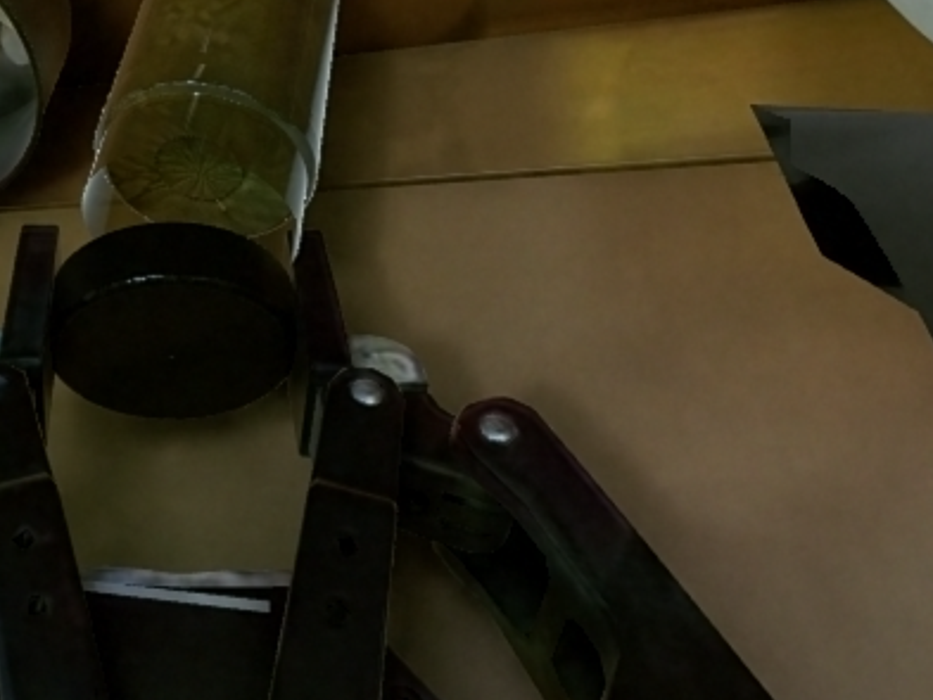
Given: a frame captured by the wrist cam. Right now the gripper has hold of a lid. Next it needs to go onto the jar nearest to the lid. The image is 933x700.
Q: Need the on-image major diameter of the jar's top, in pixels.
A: 195
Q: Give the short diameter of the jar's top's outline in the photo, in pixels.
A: 130
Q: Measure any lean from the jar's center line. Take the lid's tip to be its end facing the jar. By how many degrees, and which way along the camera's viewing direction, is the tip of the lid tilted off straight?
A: 2° away from the camera
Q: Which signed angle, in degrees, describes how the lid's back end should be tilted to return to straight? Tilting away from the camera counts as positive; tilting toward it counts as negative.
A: +2°
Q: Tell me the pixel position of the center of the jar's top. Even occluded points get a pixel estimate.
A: (200, 174)
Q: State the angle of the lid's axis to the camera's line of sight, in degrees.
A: 54
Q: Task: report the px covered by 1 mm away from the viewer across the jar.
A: 3.5
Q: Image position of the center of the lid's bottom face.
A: (171, 298)
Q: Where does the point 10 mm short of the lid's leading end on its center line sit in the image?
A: (172, 345)
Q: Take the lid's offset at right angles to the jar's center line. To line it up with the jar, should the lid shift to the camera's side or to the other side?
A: the camera's side
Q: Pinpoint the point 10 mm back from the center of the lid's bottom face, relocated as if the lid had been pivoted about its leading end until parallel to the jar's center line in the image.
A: (160, 344)
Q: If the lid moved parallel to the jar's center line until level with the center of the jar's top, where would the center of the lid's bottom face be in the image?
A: (190, 220)
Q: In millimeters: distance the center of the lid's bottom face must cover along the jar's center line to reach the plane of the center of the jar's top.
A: 19.1 mm
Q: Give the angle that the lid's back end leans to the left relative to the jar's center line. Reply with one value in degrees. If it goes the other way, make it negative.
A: -12
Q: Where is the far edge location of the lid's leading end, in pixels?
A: (156, 364)
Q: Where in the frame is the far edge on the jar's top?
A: (186, 234)
